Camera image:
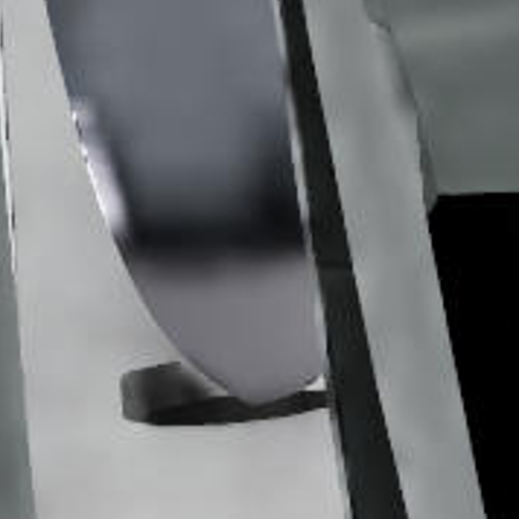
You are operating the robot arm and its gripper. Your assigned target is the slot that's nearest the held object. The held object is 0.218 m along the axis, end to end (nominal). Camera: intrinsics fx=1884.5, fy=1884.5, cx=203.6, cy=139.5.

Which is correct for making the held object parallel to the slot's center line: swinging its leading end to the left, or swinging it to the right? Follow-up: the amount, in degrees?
Left, 1°
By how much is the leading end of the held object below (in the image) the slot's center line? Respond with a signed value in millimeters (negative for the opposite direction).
+1
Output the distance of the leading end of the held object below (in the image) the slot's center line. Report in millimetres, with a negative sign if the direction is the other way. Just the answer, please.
+1
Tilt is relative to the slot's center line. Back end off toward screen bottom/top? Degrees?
Toward screen top, 8°
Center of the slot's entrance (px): (238, 386)
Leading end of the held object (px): (266, 399)
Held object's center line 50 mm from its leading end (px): (236, 197)
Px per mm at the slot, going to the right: 11.0
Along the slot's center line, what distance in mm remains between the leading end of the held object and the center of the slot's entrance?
Can't tell exactly when looking along the axis: about 0 to 11 mm. A side view would help.
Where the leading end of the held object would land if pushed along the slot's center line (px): (266, 399)
